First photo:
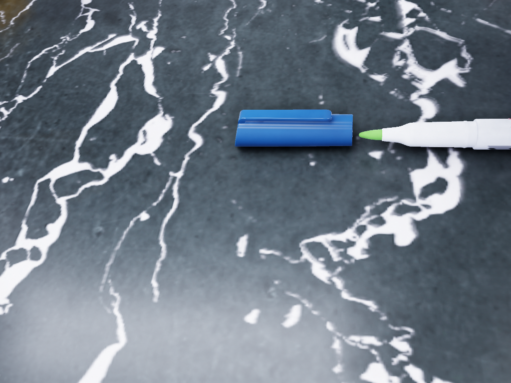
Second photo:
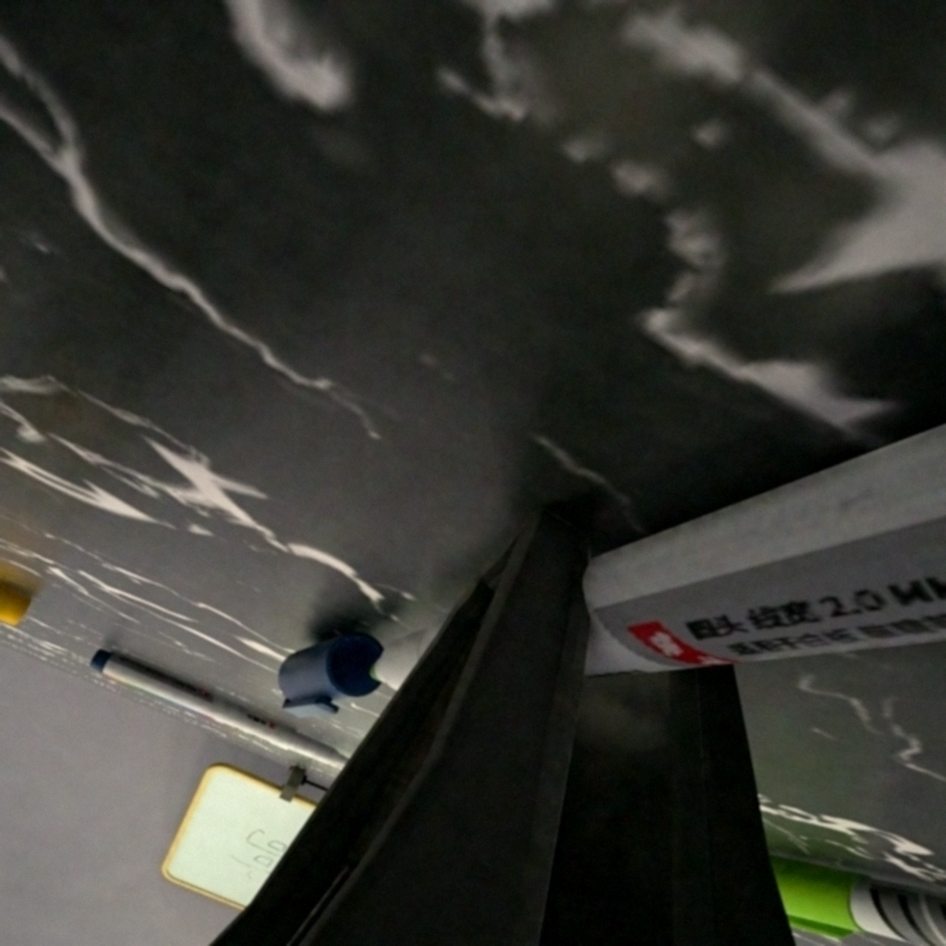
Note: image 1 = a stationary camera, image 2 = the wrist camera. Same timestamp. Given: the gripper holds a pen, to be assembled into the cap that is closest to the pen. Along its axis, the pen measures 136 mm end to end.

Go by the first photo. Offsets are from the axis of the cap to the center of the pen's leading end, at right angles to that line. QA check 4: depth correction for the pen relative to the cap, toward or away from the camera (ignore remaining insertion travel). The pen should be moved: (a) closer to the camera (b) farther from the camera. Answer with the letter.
b

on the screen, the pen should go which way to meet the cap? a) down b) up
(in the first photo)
b

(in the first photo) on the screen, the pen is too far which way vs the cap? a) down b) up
a
